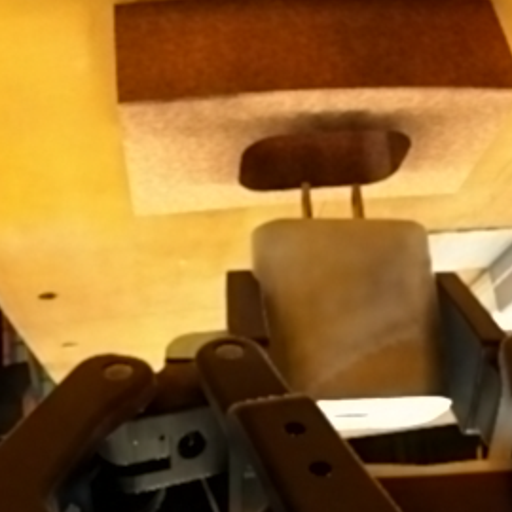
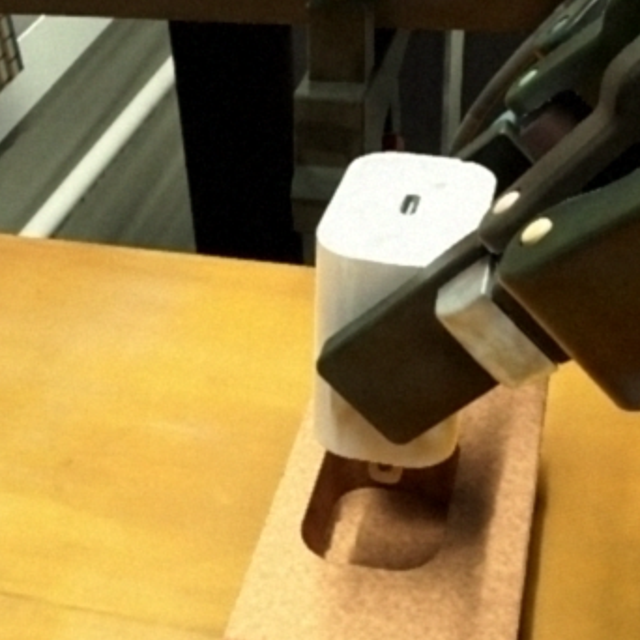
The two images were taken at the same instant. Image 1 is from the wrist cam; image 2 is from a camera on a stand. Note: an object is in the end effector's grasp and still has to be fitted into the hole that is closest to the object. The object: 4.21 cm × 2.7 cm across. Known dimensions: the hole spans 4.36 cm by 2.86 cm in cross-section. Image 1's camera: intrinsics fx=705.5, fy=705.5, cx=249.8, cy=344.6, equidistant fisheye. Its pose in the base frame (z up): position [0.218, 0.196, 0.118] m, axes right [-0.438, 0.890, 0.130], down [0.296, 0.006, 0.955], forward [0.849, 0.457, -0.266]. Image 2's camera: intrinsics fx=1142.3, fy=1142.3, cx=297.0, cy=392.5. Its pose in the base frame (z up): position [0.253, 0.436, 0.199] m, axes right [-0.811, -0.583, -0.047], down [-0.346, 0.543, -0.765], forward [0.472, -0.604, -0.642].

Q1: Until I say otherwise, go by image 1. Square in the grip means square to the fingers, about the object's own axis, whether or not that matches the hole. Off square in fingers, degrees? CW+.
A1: +1.6°
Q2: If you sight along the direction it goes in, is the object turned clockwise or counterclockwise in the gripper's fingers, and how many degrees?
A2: Clockwise, 1.6 degrees
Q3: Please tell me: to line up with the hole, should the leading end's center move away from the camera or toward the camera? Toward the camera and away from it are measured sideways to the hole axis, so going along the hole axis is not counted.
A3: Away
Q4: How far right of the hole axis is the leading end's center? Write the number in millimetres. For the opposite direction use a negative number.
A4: 0
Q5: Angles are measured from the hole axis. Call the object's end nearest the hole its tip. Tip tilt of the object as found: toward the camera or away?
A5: As found, the tip is tilted 3.6° away from the camera.
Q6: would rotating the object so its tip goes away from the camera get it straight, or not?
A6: no
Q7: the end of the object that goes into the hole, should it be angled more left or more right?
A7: left
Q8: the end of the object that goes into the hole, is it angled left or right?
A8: right
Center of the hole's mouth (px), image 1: (324, 162)
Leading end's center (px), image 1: (329, 186)
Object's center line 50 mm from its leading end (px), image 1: (349, 382)
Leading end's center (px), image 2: (390, 461)
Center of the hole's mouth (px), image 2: (382, 488)
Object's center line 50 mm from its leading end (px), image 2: (407, 242)
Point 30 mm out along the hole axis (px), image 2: (382, 376)
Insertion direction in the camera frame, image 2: [0.05, 0.76, 0.64]
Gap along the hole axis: 8 mm
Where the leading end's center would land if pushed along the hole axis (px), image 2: (390, 488)
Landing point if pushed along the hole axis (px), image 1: (324, 159)
